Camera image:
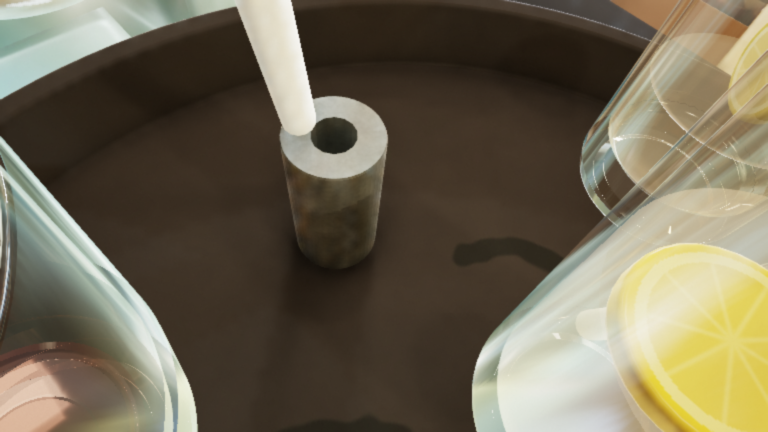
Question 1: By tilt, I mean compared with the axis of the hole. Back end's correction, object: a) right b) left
a

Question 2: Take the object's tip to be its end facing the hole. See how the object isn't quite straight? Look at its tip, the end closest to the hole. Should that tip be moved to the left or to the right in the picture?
Left

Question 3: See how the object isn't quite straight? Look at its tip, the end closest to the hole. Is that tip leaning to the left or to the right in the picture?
Right

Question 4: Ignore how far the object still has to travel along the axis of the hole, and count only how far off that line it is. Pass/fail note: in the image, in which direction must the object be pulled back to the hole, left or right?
Right

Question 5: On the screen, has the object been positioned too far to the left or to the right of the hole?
It has been positioned too far to the left.

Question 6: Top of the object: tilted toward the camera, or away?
Toward

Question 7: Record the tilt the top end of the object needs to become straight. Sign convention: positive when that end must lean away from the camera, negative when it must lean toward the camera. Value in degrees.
14.9°

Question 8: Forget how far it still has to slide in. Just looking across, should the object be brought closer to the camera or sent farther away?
closer
